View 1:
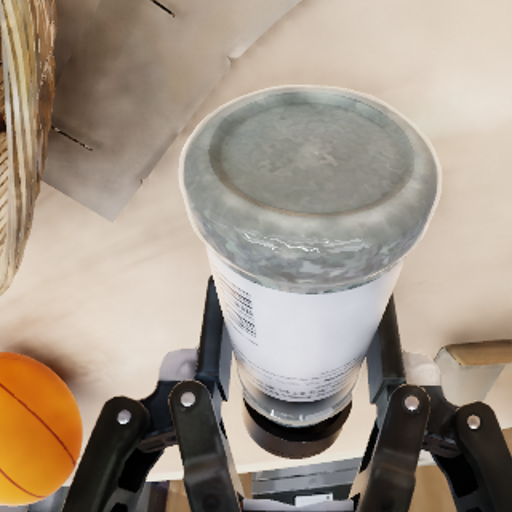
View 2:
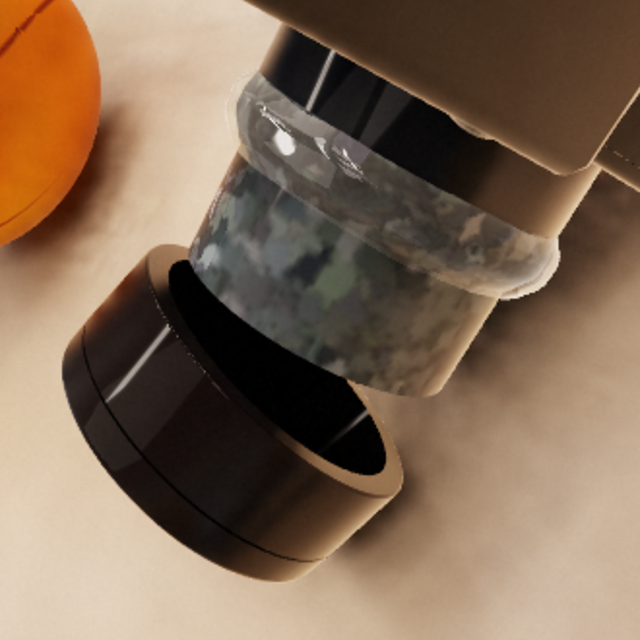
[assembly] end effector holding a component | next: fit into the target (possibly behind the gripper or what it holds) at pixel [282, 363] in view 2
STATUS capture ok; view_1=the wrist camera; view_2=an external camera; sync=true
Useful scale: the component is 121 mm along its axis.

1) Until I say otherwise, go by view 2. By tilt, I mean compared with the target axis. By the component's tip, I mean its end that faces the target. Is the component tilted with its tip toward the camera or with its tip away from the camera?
It's tilted 5° with its tip away from the camera.
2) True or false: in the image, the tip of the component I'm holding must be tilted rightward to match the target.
False
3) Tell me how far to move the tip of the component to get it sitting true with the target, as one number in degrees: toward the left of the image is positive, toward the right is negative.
14°
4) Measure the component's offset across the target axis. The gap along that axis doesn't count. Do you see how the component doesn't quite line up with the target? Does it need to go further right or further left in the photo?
It needs to go further right.
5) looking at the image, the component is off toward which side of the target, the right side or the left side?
the left side
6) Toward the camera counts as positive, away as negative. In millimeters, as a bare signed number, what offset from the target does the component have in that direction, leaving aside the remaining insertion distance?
-1.4
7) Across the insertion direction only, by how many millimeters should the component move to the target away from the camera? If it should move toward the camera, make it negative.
-1.4 mm
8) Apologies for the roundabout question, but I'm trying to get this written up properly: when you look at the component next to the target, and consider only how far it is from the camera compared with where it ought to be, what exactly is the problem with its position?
It's too far from the camera
